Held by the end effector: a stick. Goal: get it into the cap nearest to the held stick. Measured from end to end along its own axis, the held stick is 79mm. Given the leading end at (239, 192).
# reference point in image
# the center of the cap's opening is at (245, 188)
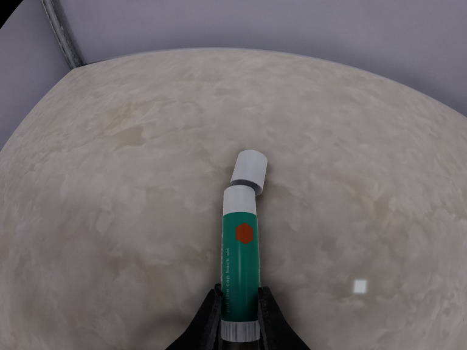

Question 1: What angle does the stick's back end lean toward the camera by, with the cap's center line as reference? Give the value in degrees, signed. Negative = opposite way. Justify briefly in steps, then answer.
If it were straight, the stick would be seen about 63° from end-on
It's seen about 62° from end-on
Its back end leans 63 - 62 = 1° toward the camera, so its leading end points away from the camera
Final answer: +1

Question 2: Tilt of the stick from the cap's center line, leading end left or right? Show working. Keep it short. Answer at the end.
Leading end at (239, 192)
50 mm back along its center line: (240, 282)
If it were straight, that would be at (216, 279)
The difference has a component of 24.1 px right
At about 2.04 px/mm, that's 24.1 / 2.04 = 11.8 mm
Its back end leans asin(11.8 / 50) = 14° that way, so its leading end points left
Final answer: left
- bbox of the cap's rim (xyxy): [230, 179, 261, 196]
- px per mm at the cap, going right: 1.7
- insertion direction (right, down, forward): [0.23, -0.82, 0.52]
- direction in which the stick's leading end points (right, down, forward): [0.00, -0.84, 0.54]
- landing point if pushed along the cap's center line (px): (240, 187)
